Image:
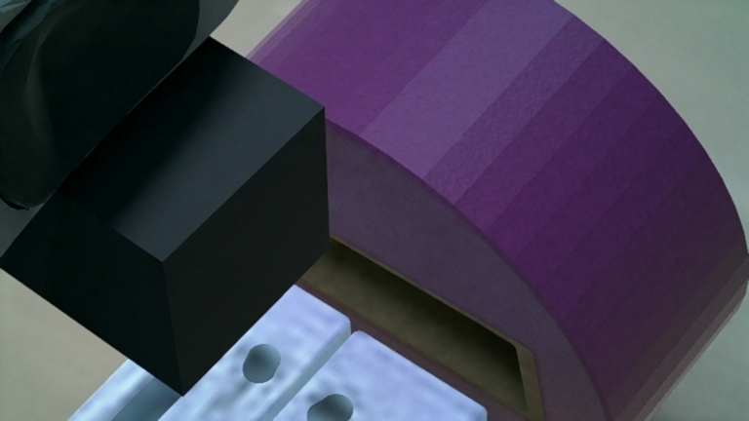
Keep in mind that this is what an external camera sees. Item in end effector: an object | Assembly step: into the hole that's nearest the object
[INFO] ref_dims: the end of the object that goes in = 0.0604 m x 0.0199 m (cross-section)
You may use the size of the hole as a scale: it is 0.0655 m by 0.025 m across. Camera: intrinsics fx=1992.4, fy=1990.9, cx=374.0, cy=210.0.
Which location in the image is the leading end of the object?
[363, 351]
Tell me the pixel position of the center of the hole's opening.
[388, 301]
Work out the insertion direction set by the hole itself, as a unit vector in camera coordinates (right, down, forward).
[0.63, -0.68, 0.38]
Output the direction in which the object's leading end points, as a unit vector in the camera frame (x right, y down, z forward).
[0.62, -0.64, 0.45]
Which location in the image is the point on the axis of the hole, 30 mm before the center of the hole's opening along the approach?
[289, 411]
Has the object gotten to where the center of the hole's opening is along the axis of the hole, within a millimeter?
no
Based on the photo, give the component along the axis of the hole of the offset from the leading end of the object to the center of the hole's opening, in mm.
12
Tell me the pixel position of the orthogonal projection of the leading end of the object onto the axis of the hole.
[350, 343]
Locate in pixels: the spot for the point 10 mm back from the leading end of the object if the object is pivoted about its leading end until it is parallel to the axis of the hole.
[329, 388]
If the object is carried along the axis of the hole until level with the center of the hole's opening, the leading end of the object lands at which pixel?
[401, 309]
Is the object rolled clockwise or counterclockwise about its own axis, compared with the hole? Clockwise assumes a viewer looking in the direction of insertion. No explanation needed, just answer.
clockwise
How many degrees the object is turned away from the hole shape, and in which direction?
7° clockwise
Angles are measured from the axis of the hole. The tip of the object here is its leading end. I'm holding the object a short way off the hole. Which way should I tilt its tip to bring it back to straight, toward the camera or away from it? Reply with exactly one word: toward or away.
toward
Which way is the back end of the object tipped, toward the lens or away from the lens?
Toward the lens
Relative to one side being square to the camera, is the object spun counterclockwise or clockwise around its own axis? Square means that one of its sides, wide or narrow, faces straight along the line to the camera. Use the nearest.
counterclockwise
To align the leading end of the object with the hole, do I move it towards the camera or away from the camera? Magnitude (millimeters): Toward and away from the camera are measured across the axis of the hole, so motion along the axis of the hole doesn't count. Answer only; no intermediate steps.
2 mm away
